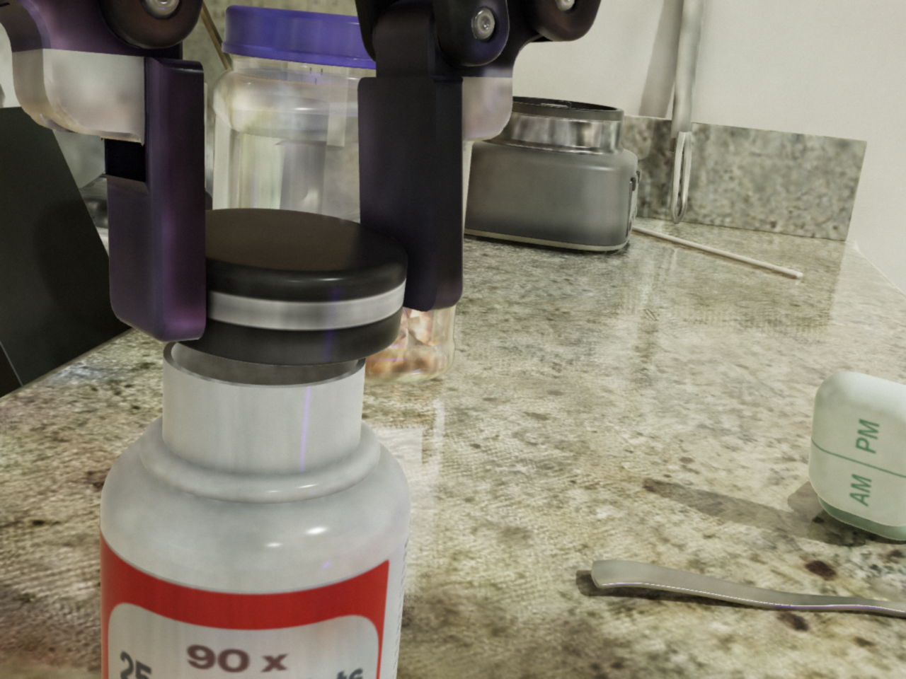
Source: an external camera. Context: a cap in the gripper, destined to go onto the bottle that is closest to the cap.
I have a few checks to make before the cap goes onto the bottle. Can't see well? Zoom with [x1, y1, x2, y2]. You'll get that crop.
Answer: [70, 180, 500, 610]
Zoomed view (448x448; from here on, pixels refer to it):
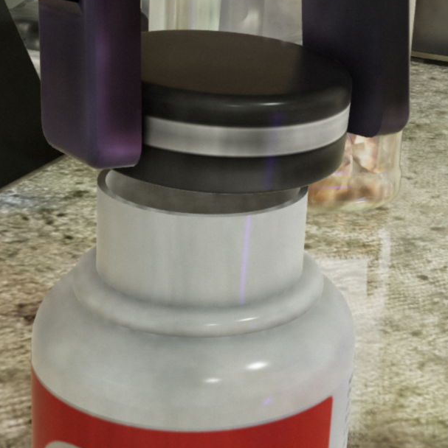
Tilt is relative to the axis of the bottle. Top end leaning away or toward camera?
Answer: toward
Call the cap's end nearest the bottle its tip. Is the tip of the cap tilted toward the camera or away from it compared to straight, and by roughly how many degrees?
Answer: Away from the camera, 3°
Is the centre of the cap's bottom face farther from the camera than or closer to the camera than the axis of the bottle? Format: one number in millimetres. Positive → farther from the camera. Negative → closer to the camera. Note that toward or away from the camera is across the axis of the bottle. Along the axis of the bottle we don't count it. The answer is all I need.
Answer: +6.2
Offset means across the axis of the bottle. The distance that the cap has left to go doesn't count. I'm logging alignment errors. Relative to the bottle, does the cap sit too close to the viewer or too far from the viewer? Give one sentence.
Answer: It sits too far from the viewer.
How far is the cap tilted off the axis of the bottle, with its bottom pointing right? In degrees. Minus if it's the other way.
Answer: -1
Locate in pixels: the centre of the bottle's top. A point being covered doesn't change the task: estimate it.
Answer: (204, 180)
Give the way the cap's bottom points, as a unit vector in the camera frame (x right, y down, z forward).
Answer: [-0.12, 0.93, 0.34]
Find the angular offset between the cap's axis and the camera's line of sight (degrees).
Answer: 70
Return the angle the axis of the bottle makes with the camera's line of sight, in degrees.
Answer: 71
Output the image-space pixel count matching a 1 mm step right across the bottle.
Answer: 6.7
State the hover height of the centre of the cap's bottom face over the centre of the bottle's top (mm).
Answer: 3.5
